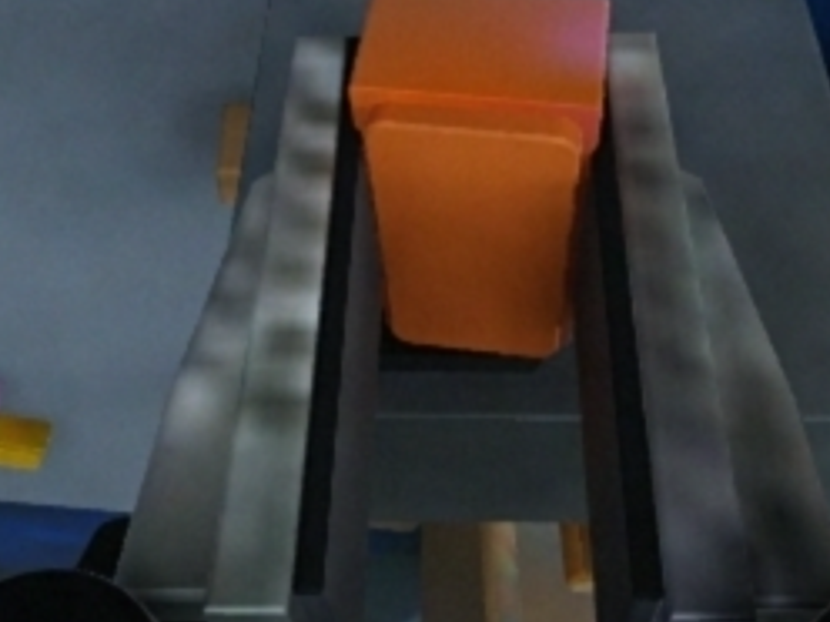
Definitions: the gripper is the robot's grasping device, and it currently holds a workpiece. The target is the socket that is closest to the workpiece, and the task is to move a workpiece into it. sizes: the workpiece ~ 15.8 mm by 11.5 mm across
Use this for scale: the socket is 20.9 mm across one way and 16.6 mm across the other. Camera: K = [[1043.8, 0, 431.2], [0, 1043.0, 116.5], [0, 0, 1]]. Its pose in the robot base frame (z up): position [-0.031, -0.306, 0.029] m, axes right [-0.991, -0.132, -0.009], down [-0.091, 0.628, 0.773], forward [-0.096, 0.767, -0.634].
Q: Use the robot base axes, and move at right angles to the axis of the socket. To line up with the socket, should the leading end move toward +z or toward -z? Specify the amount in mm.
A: -z, 9.6 mm
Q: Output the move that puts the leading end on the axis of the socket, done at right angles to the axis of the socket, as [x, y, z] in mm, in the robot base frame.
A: [5.3, 0.8, -9.6]
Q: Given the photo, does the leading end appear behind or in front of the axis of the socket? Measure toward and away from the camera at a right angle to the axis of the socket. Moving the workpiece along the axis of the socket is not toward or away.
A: in front
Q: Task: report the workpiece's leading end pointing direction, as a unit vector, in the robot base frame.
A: [-0.17, 0.99, -0.01]
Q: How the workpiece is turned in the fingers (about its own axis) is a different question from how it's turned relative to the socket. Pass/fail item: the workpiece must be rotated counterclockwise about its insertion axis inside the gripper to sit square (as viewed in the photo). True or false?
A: True
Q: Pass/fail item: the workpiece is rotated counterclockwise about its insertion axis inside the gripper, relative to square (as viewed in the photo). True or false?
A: False
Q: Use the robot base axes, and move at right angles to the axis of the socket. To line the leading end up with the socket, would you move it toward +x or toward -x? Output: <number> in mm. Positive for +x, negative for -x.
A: 5.3
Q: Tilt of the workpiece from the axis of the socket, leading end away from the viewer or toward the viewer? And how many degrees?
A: away, 1 deg
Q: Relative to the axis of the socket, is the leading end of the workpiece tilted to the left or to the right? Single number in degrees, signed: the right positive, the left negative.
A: 1
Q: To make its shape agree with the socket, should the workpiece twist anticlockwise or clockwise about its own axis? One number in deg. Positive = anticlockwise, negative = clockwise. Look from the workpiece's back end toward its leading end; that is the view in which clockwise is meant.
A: 7
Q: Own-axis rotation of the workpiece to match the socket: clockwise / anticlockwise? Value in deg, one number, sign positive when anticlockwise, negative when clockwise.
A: 7
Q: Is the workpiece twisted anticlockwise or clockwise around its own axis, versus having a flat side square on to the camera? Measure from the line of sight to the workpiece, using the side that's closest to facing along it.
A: clockwise
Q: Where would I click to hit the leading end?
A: (481, 296)
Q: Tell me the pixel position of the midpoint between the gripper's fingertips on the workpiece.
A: (475, 150)
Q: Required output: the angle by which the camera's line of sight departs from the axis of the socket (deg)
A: 30 deg
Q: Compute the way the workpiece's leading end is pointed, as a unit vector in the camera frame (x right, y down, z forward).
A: [0.04, 0.63, 0.78]
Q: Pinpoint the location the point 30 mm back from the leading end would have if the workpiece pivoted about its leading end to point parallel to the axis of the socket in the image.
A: (488, 65)
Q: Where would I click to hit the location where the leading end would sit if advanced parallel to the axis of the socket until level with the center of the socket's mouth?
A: (479, 367)
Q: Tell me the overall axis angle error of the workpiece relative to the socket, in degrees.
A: 1 deg
